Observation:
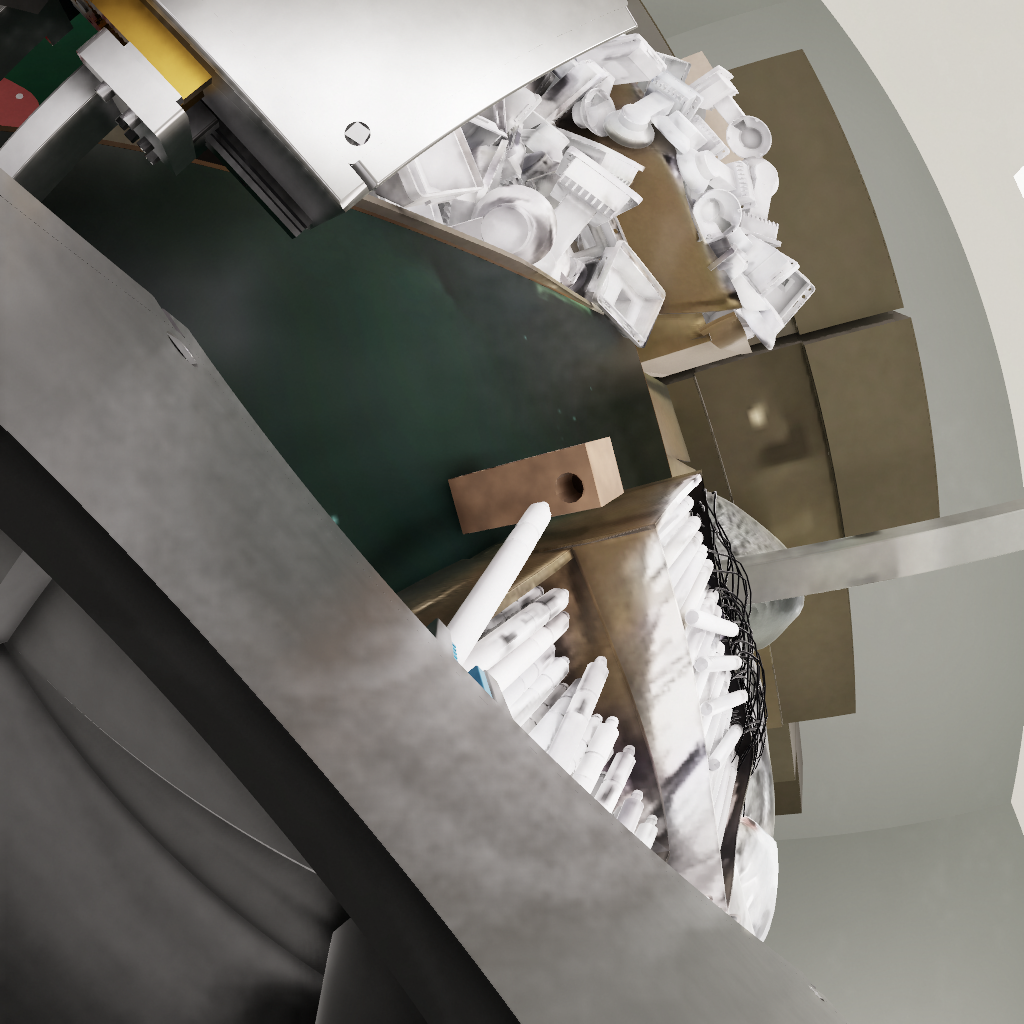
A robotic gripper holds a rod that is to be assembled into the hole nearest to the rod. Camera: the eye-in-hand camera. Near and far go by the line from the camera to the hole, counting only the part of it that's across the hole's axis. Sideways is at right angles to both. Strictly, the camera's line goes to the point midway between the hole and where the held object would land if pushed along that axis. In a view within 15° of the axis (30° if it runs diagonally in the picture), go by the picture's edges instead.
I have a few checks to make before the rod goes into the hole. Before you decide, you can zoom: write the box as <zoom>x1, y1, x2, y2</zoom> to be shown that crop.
<zoom>480, 410, 600, 530</zoom>
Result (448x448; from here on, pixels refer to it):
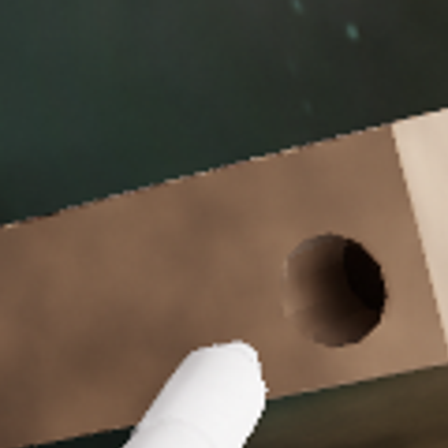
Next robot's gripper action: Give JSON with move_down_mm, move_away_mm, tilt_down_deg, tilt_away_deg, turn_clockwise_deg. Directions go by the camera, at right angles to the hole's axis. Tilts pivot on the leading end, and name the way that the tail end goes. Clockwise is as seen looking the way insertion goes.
{"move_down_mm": -3.1, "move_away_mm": -5.0, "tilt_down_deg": -15, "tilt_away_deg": 1, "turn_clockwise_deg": 0}
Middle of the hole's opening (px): (332, 290)
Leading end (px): (238, 360)
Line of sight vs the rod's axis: 30 deg
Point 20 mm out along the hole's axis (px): (274, 317)
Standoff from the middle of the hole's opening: 24 mm
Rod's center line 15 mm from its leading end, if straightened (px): (186, 385)
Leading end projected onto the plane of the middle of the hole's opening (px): (311, 325)
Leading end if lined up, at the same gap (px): (260, 323)
